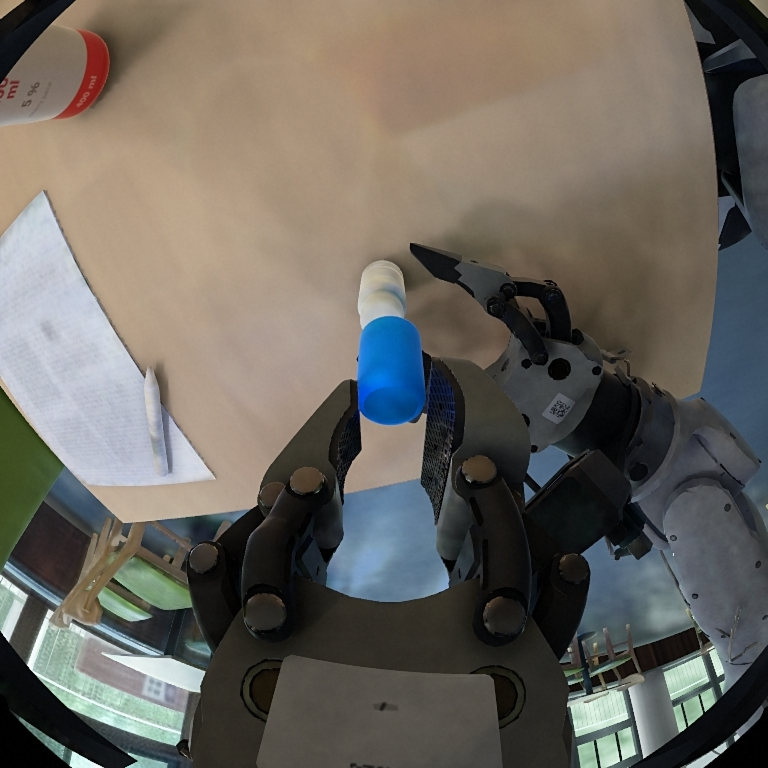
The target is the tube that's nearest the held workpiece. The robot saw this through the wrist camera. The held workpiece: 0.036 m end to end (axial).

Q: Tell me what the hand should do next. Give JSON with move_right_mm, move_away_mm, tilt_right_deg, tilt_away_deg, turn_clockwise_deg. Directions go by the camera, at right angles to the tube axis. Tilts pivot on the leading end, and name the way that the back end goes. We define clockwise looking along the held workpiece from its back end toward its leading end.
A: {"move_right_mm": -3.3, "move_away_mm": 6.5, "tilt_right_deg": 1, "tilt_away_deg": -8, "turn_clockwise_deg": 0}

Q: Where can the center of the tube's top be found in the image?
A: [382, 321]

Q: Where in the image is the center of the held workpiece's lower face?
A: [390, 340]

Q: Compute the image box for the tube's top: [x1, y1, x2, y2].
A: [360, 300, 404, 340]

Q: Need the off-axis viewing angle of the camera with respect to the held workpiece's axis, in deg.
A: 37°

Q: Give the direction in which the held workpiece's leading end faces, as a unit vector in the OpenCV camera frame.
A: [0.01, -0.69, 0.72]

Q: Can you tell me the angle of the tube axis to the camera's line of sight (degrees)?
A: 26°

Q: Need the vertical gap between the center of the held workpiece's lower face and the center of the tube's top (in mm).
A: 31.8 mm

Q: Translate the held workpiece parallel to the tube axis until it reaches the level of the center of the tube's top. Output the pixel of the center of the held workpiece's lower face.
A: [388, 308]
